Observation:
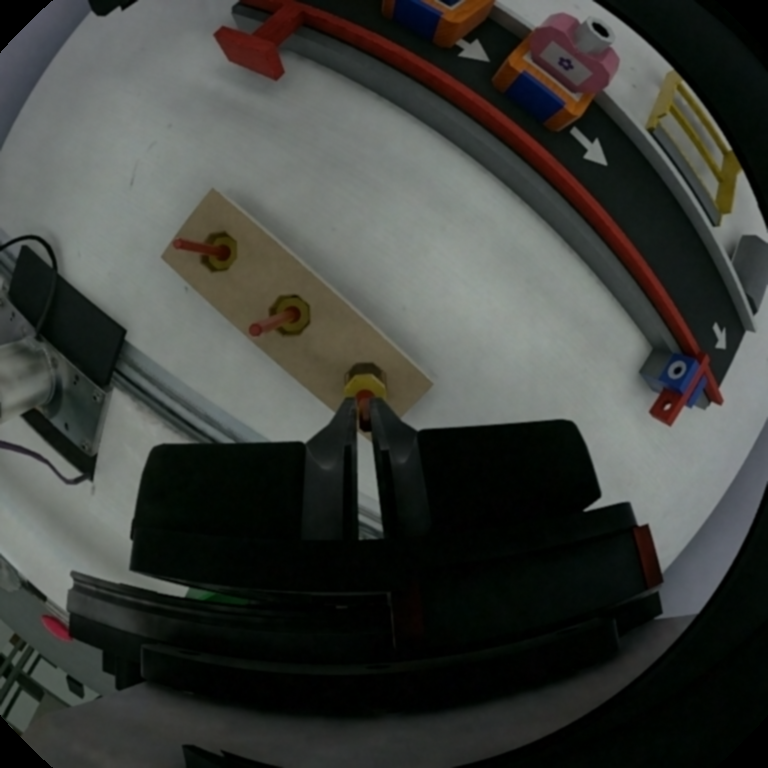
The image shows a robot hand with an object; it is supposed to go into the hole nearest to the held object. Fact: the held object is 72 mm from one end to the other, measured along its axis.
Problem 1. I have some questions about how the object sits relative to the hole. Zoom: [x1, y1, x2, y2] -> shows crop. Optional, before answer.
[310, 330, 410, 430]
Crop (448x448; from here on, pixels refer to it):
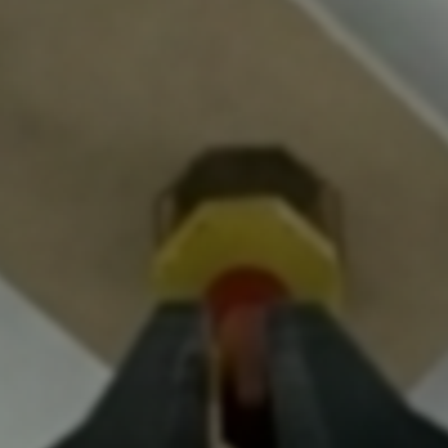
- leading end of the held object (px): (244, 255)
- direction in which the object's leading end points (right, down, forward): [-0.07, -0.21, 0.98]
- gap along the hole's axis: 12 mm
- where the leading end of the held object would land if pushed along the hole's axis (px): (243, 230)
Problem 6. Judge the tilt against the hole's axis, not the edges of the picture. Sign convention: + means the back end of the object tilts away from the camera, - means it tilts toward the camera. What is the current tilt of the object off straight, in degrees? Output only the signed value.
-4
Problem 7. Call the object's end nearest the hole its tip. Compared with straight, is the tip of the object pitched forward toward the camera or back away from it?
The tip is pitched back away from the camera.
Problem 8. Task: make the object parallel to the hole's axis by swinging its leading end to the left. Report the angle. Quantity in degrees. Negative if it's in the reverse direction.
0
